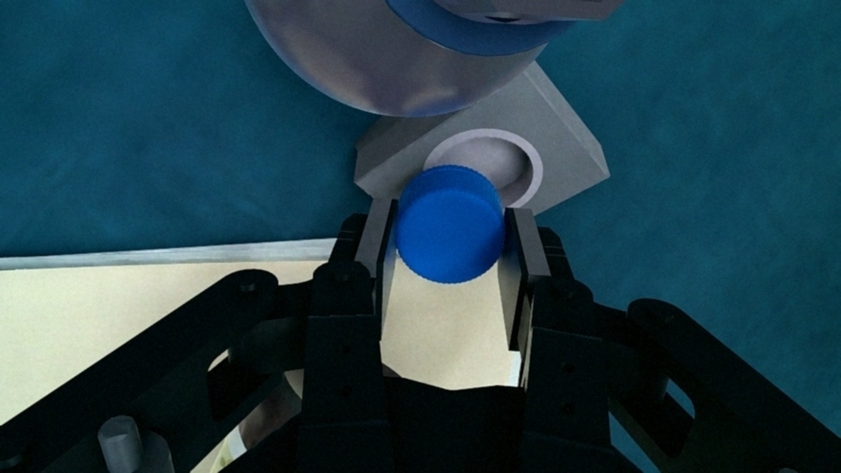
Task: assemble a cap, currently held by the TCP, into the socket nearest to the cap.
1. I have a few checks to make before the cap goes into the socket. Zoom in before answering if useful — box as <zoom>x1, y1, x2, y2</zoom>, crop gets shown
<zoom>300, 0, 630, 330</zoom>
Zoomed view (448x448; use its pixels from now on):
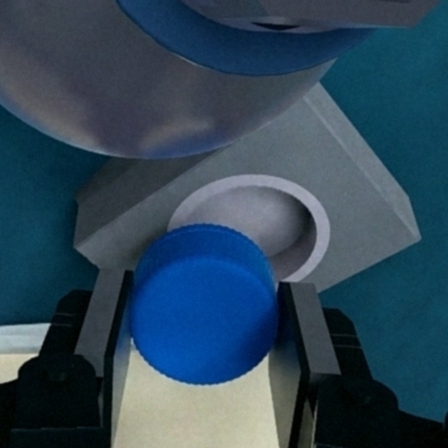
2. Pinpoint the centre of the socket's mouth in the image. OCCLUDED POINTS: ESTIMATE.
(247, 240)
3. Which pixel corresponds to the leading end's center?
(203, 288)
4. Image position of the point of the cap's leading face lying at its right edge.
(274, 283)
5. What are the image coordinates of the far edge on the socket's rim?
(248, 288)
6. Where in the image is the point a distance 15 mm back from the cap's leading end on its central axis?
(203, 322)
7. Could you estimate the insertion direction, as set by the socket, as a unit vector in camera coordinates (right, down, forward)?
[0.02, -0.74, 0.67]
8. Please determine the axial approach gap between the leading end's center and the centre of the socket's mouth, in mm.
15 mm
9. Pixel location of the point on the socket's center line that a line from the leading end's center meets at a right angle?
(251, 286)
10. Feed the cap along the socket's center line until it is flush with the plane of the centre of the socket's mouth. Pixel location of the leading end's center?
(202, 242)
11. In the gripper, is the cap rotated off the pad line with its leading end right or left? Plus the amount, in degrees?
Left, 0.7 degrees
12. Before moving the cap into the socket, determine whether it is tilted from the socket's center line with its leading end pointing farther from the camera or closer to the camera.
Farther
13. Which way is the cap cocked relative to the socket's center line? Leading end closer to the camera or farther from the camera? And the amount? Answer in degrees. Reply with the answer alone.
Farther, 17.9 degrees
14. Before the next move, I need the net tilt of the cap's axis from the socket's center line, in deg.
17.9 degrees
